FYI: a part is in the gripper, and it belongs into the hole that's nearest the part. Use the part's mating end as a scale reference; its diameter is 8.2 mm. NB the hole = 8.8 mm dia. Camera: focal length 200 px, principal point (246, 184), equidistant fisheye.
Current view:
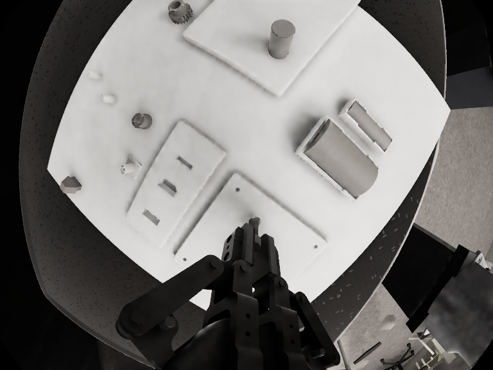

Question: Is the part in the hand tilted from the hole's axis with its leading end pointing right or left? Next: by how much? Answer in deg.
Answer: Hard to tell from this view: somewhere between 6° left and 29° right. I'd look again from closer, or from another side.

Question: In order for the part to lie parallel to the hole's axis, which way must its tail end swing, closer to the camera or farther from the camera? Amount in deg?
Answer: Can't tell exactly from this view: probably between 49° closer and 12° closer. I'd look again from closer, or from another side.

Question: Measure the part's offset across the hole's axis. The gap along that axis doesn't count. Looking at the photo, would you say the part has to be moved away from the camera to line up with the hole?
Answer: Yes

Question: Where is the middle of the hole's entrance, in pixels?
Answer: (255, 221)

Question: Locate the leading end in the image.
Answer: (253, 221)

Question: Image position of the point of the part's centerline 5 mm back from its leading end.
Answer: (253, 225)

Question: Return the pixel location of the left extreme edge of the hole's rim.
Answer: (250, 221)

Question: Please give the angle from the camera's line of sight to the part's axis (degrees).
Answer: 43°

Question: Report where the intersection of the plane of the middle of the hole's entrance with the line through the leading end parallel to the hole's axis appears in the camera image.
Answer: (253, 218)

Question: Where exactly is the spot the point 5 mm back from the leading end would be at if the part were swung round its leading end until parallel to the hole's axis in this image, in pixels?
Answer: (253, 223)

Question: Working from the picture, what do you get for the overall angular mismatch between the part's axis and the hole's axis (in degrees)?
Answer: 21°
